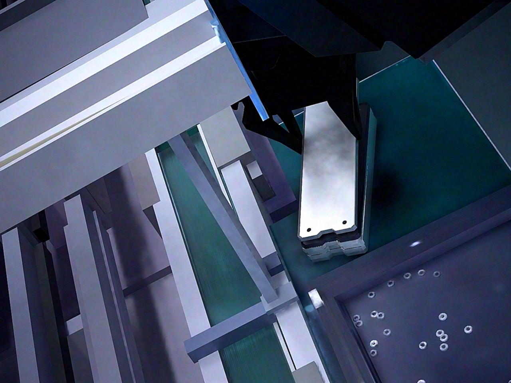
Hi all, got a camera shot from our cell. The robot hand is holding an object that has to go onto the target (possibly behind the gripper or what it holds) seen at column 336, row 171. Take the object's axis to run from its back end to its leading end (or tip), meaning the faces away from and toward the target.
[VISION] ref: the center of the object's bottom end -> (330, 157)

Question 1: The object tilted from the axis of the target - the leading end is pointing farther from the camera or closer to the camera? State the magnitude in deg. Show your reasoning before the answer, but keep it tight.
If it were straight, the object would be seen about 50° from end-on
It's seen about 44° from end-on
Its back end leans 50 - 44 = 6° closer to the camera, so its leading end points farther from the camera
Answer: Farther, 6 degrees
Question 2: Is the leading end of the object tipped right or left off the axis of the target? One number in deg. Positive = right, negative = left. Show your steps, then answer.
Leading end at (330, 157)
10 mm back along its center line: (325, 150)
If it were straight, that would be at (326, 149)
The difference has a component of 0.9 px left
At about 1.16 px/mm, that's 0.9 / 1.16 = 0.8 mm
Its back end leans asin(0.8 / 10) = 5° that way, so its leading end points right
Answer: +5
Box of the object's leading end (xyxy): [299, 78, 359, 242]
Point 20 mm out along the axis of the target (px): (328, 155)
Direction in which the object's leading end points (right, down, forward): [0.43, 0.55, 0.71]
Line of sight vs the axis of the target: 50 degrees
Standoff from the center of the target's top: 17.9 mm
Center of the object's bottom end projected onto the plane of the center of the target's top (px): (337, 171)
